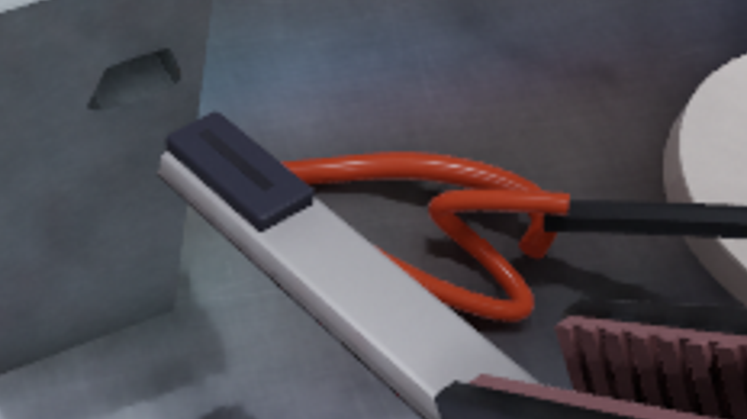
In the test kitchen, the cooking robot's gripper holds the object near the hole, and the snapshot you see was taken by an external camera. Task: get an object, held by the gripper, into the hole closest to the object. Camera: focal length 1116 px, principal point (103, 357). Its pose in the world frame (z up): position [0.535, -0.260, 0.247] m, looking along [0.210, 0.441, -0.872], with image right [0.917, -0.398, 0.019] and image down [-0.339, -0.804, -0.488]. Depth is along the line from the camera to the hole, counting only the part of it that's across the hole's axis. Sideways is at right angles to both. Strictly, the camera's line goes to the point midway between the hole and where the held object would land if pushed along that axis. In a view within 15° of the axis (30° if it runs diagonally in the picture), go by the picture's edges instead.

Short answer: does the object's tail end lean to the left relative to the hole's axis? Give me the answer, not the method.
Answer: No

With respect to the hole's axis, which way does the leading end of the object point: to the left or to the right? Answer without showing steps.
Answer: Left

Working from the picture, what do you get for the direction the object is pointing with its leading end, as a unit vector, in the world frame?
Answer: [-0.17, 0.96, -0.21]

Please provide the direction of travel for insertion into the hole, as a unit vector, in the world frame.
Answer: [0.00, 1.00, 0.00]

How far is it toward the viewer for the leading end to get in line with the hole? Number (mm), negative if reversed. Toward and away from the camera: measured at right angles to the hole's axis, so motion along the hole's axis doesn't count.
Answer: 5.4

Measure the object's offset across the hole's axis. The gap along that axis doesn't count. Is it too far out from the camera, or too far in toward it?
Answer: Too far out from the camera, 5.4 mm.

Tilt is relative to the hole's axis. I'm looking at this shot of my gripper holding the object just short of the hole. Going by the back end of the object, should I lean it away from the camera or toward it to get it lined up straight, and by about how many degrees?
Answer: Away from the camera, 7°

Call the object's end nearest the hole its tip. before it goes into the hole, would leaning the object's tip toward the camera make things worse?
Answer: no

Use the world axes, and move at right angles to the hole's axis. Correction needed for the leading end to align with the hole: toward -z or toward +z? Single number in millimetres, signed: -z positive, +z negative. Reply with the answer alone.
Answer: -3.8

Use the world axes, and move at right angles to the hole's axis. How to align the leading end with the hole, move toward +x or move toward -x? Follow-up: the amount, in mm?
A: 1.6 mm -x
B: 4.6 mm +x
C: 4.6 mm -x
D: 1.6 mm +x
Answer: C

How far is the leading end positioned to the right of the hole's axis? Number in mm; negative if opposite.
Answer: 2.7

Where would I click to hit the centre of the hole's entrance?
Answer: (135, 79)

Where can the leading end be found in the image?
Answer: (189, 140)

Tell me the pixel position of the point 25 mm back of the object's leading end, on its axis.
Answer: (275, 215)

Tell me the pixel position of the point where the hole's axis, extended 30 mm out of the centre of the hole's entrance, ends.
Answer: (207, 200)

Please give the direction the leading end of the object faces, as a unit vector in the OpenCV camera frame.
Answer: [-0.54, -0.62, 0.57]

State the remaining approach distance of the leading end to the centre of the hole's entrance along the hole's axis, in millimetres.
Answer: 14.1 mm

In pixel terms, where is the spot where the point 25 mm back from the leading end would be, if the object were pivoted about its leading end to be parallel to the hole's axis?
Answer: (252, 244)

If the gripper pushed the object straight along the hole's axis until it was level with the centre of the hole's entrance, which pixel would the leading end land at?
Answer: (157, 87)
